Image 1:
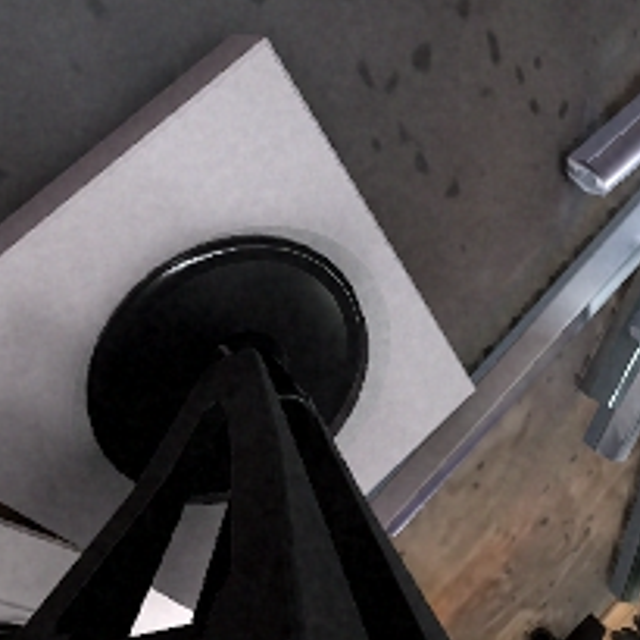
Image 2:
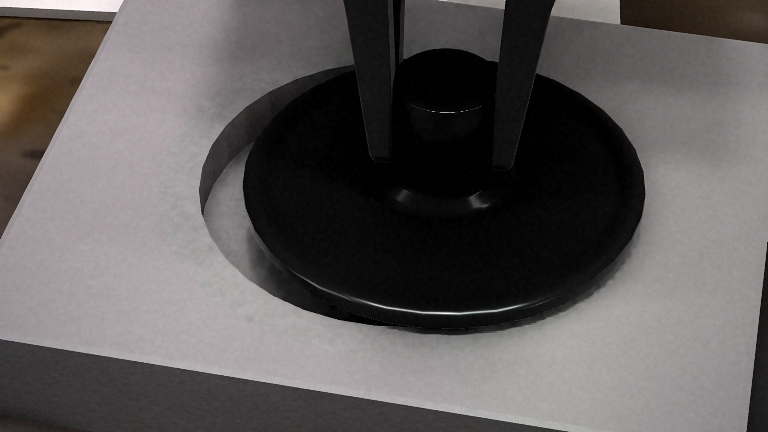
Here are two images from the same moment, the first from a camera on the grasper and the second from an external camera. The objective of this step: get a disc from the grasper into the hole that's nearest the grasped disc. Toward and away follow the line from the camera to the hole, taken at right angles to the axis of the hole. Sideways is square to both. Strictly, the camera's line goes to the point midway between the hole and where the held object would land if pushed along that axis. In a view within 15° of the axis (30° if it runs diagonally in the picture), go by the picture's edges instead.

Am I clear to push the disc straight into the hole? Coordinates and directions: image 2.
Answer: No. Shift the disc 8 mm left and 2 mm farther from the camera. Then slide it straight in.
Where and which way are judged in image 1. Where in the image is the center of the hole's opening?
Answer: [250, 388]
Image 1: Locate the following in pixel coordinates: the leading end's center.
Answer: [235, 370]
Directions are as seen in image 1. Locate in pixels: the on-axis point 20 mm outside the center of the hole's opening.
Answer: [281, 431]
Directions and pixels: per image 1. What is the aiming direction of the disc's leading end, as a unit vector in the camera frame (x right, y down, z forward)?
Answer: [-0.43, -0.37, 0.82]
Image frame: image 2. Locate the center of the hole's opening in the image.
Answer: [400, 184]
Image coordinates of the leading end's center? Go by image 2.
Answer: [443, 190]
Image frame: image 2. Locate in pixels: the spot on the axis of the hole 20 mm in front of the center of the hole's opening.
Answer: [401, 103]
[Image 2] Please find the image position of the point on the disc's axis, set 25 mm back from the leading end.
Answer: [446, 86]
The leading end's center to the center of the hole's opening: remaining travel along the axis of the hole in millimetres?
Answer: 1 mm
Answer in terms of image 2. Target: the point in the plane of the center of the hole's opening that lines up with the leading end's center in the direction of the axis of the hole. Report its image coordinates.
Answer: [443, 193]
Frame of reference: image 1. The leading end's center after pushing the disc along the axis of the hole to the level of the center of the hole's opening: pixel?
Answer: [234, 368]
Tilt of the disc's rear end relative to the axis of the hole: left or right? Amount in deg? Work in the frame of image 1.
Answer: left, 0.4°
